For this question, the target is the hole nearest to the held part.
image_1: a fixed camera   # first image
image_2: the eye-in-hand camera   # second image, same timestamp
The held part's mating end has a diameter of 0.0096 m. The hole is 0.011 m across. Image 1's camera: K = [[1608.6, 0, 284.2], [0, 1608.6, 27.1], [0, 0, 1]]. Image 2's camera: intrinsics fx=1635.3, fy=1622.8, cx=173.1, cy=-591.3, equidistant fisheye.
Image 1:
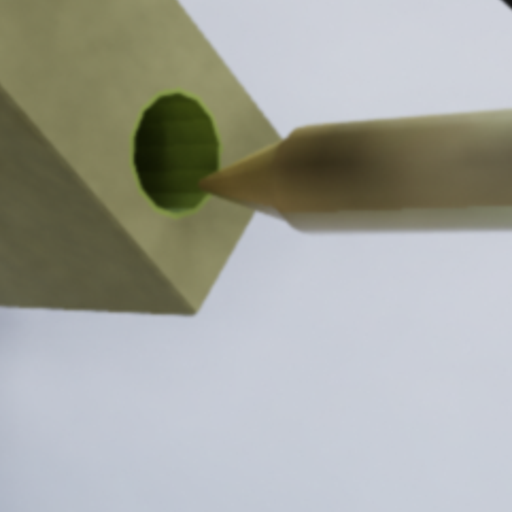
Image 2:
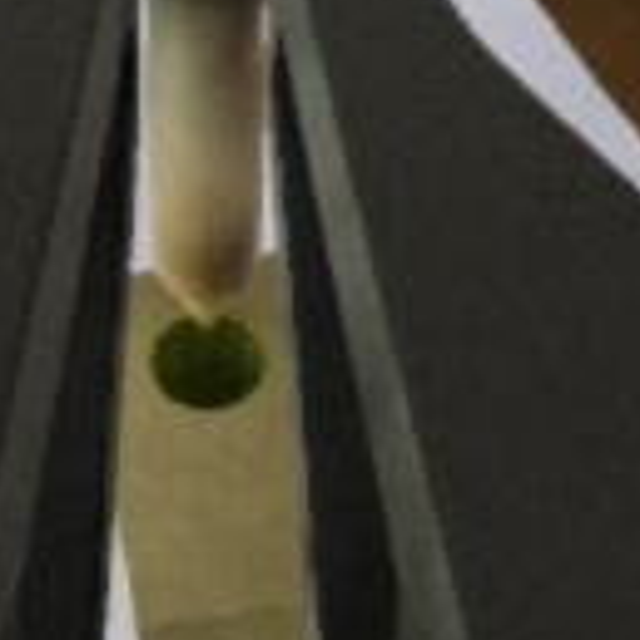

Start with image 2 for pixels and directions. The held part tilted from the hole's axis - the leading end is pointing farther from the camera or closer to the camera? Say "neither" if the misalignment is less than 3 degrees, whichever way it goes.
neither
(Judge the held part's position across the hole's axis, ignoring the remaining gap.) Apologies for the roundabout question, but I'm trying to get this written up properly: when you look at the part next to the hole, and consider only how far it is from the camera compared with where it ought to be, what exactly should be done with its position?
Move it closer to the camera
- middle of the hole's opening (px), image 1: (177, 152)
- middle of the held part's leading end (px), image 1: (202, 185)
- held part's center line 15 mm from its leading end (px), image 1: (325, 178)
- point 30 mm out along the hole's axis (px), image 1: (444, 140)
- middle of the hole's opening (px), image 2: (208, 361)
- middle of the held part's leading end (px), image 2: (206, 323)
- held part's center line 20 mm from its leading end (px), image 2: (205, 219)
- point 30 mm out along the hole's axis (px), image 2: (206, 194)
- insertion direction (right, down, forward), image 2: [0.02, 0.88, 0.48]
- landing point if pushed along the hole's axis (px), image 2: (206, 327)
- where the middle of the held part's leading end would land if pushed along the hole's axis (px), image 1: (197, 185)
